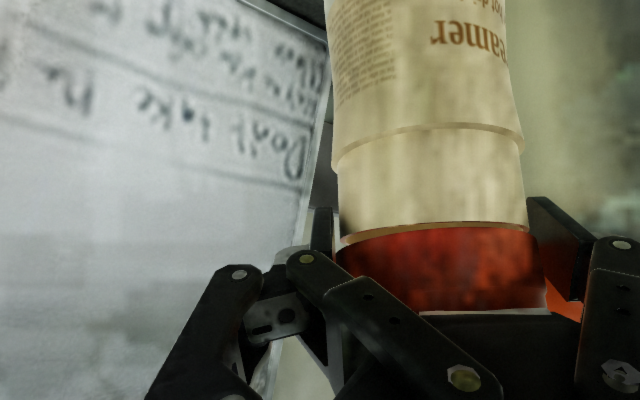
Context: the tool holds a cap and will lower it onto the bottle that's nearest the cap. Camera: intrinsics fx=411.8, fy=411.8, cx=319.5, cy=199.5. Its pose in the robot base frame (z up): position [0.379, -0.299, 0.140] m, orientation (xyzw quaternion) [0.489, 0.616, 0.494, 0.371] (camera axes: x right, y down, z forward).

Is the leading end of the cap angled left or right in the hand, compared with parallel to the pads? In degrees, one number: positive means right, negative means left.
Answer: -0.2

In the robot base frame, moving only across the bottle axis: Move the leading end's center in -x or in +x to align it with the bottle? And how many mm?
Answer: -x, 3 mm

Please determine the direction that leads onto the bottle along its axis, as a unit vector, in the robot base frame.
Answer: [0.00, 0.00, -1.00]

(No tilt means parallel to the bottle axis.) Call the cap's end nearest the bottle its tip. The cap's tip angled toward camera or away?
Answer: away

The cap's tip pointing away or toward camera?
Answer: away

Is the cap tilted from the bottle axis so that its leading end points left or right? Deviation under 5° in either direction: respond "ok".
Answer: ok

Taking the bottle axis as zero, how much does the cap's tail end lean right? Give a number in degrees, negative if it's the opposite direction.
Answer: 1.7

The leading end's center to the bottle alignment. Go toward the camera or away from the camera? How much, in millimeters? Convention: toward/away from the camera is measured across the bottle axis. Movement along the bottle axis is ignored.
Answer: Unclear from this view: somewhere between 8 mm toward and 4 mm away. A closer look or another angle would help.

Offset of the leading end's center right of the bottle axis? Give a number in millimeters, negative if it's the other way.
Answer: 0

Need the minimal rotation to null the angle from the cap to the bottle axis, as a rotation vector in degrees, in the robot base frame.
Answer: [-1, 5, 0]

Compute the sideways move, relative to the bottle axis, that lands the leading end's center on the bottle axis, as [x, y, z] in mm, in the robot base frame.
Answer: [-3.3, -1.9, 0.0]

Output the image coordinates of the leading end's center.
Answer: (429, 252)

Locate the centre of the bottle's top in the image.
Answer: (428, 238)

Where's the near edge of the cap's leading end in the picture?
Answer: (427, 228)

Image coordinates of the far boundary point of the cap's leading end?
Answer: (431, 267)

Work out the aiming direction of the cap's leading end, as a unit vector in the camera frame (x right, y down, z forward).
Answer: [-0.03, -0.94, 0.33]

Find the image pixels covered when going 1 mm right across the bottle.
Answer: 2.7

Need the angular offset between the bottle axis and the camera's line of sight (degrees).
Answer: 82.2°

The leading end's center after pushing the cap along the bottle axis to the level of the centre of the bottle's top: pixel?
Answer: (428, 239)
